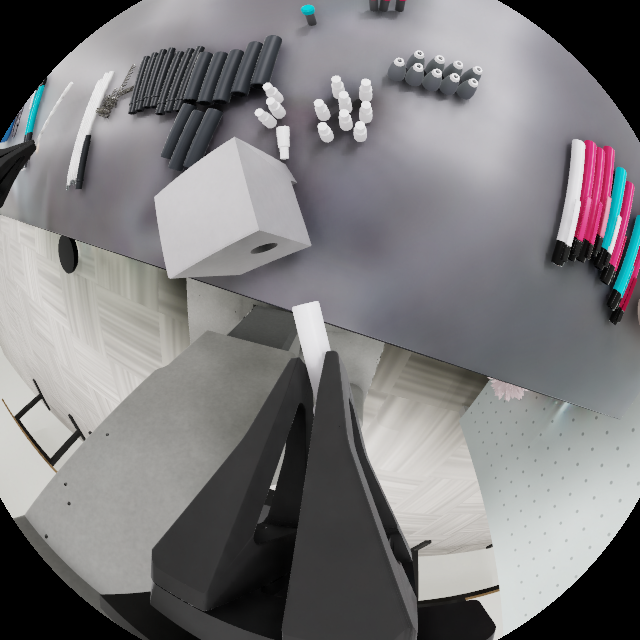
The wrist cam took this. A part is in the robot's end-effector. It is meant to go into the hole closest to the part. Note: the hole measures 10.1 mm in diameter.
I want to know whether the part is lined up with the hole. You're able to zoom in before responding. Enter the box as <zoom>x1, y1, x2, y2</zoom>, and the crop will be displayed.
<zoom>190, 230, 390, 430</zoom>
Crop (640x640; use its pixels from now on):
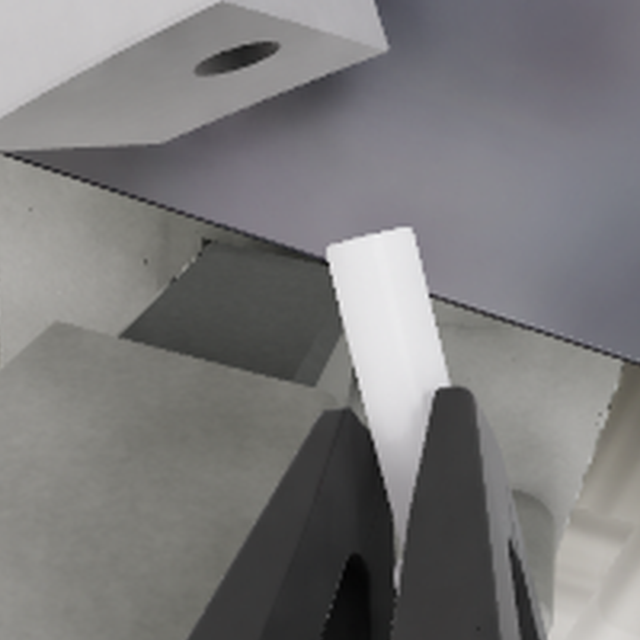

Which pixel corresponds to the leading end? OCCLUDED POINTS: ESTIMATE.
[368, 236]

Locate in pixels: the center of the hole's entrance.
[236, 59]

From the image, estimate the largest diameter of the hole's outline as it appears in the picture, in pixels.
92

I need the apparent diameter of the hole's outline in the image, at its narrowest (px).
22

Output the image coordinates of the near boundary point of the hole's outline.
[231, 48]

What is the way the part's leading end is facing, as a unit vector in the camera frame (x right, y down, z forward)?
[-0.23, -0.97, -0.06]

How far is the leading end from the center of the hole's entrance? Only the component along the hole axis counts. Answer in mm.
23.2 mm

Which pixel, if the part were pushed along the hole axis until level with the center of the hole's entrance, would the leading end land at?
[305, 33]

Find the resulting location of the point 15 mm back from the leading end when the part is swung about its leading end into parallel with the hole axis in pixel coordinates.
[410, 369]

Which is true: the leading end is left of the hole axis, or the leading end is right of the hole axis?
Right

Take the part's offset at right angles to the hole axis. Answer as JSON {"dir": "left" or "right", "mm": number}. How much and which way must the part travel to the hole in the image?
{"dir": "left", "mm": 8.0}

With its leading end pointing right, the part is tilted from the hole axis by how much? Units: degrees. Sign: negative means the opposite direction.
4

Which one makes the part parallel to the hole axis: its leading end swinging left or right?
Left

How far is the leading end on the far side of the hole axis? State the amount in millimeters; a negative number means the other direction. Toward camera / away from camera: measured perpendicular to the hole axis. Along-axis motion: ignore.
-2.1

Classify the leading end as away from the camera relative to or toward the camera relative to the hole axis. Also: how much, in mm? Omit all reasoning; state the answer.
2.1 mm toward
